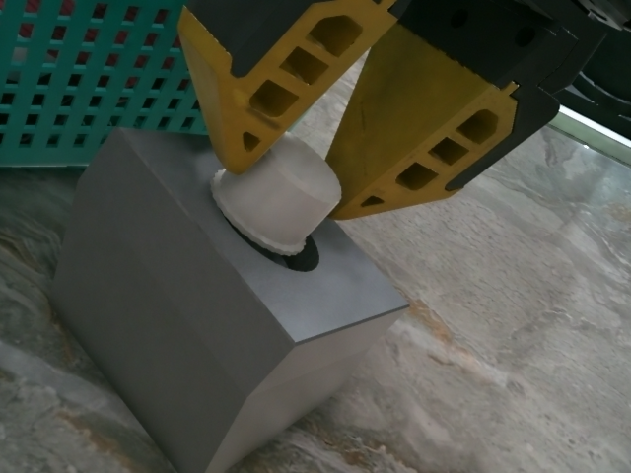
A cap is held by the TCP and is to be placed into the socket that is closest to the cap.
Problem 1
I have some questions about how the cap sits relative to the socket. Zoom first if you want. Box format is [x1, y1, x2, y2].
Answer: [150, 120, 360, 330]
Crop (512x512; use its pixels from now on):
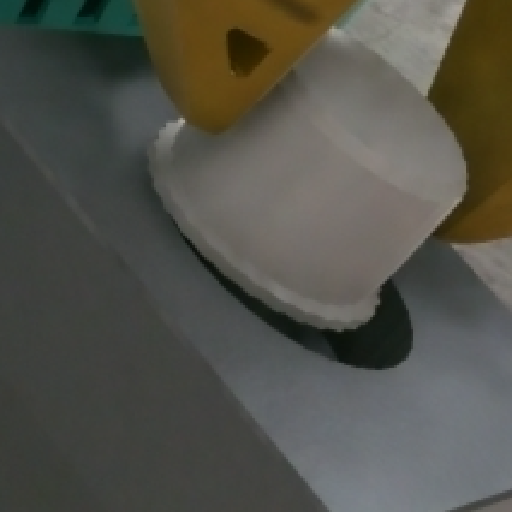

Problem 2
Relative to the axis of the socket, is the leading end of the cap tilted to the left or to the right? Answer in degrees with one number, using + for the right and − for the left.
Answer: -1

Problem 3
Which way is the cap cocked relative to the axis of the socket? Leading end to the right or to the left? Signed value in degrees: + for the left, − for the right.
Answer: 1

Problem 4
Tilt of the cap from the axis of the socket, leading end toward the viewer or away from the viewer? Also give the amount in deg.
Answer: 0 degrees

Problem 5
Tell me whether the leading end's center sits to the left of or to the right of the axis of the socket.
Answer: Left

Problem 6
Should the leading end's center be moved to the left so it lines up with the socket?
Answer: No
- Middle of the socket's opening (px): [290, 255]
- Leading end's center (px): [262, 226]
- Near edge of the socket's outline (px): [248, 309]
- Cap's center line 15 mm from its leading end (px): [341, 136]
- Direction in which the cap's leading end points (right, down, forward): [-0.63, 0.68, 0.39]
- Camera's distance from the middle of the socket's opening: 23.2 cm
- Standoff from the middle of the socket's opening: 1 mm
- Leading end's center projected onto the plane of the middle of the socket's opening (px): [258, 232]
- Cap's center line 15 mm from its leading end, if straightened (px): [339, 134]
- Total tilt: 1 degree
